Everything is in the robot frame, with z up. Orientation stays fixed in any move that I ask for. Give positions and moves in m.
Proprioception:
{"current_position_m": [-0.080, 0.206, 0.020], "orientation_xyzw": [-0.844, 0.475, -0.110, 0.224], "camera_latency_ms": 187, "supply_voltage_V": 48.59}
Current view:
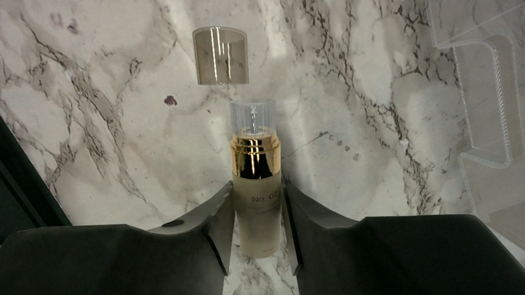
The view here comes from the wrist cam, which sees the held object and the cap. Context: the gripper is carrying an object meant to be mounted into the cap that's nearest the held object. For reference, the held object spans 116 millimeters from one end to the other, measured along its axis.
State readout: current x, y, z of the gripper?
[-0.080, 0.206, 0.020]
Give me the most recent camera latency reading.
187 ms
